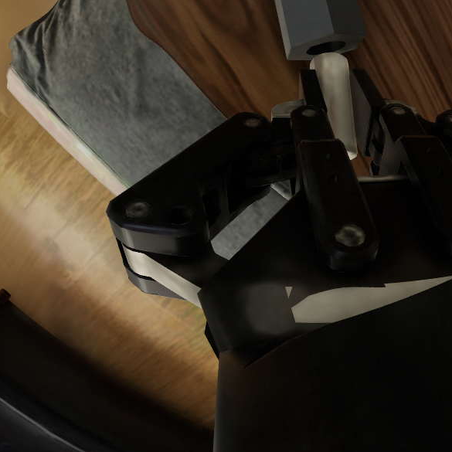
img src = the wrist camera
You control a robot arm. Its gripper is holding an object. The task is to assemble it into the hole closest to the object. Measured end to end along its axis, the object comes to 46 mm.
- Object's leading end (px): (328, 61)
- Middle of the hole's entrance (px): (325, 48)
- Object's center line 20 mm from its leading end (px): (331, 100)
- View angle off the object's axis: 59°
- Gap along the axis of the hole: 6.3 mm
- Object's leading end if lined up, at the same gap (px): (328, 61)
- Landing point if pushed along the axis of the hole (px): (325, 48)
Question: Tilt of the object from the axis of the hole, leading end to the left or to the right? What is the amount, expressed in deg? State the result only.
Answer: 6° right
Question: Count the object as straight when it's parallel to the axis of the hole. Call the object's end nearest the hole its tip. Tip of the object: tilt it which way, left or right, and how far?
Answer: 6° to the left
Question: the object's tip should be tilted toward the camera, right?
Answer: yes
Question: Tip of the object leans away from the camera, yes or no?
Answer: Yes
